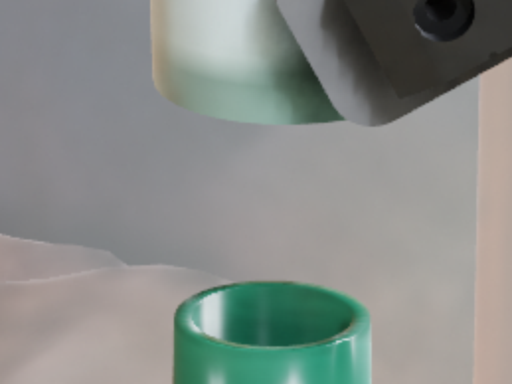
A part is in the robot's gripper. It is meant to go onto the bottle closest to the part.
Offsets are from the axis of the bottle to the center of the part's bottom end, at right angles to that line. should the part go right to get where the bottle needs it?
no
